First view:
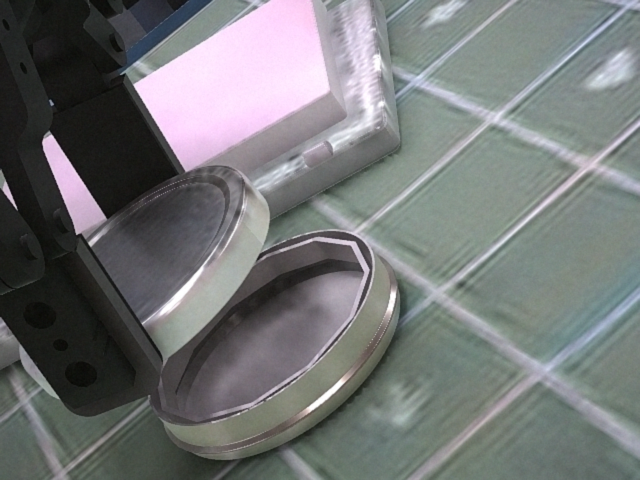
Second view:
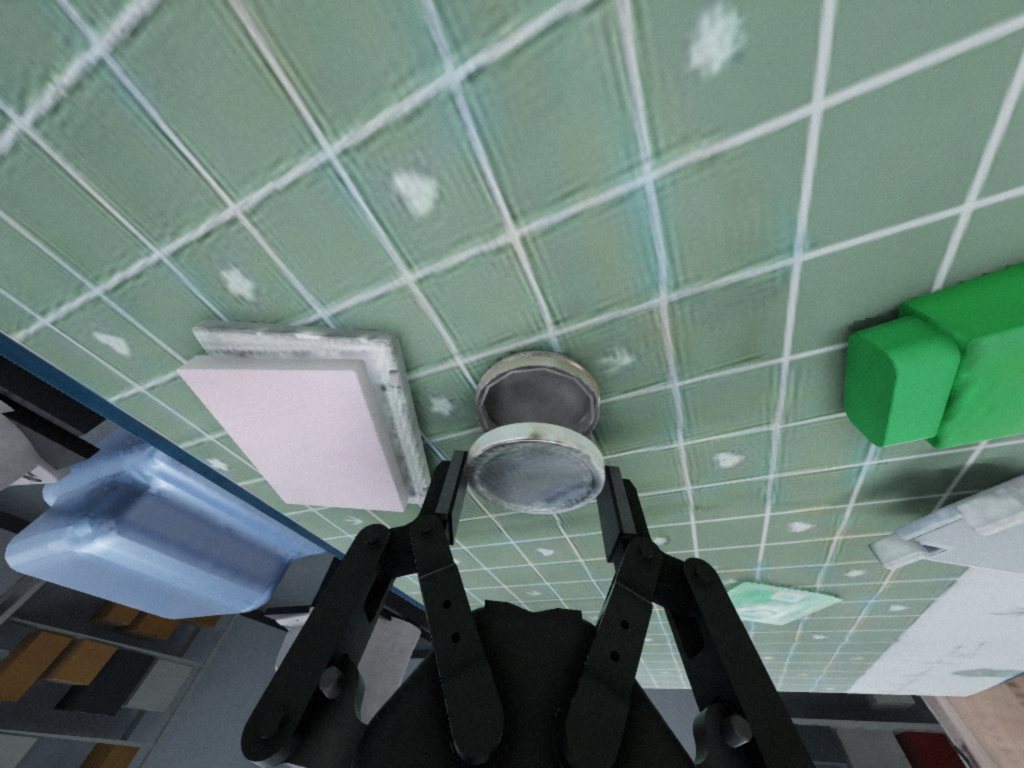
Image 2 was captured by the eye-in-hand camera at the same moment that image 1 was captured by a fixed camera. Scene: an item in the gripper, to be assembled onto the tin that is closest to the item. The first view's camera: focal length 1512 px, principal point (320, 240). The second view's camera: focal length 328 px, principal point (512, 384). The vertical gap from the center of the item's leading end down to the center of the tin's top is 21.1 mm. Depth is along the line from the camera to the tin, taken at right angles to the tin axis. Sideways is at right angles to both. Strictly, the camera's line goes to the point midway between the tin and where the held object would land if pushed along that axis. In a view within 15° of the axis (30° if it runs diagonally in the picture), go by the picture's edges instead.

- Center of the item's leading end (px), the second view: (534, 466)

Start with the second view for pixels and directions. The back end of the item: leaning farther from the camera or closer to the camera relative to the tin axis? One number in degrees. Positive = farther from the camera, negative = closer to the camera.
3

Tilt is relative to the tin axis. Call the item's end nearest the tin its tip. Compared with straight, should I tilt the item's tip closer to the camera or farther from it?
Farther from the camera.

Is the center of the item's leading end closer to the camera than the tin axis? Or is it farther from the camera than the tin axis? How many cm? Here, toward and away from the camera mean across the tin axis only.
Farther, 1.51 cm

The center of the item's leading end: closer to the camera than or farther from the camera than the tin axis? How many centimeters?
Farther, 1.51 cm
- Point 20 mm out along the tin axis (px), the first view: (210, 262)
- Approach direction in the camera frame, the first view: [0.53, 0.72, 0.45]

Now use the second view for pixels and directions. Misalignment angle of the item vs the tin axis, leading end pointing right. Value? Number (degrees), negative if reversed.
0
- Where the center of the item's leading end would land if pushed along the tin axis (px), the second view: (535, 434)
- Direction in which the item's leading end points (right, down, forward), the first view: [0.57, 0.69, 0.43]
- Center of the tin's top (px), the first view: (258, 323)
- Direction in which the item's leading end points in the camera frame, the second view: [0.08, -0.68, 0.73]
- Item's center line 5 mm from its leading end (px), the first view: (140, 276)
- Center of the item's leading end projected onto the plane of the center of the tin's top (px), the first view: (205, 353)
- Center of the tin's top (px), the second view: (536, 414)
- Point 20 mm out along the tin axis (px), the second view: (535, 444)
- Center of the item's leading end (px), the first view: (153, 290)
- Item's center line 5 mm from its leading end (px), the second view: (534, 475)
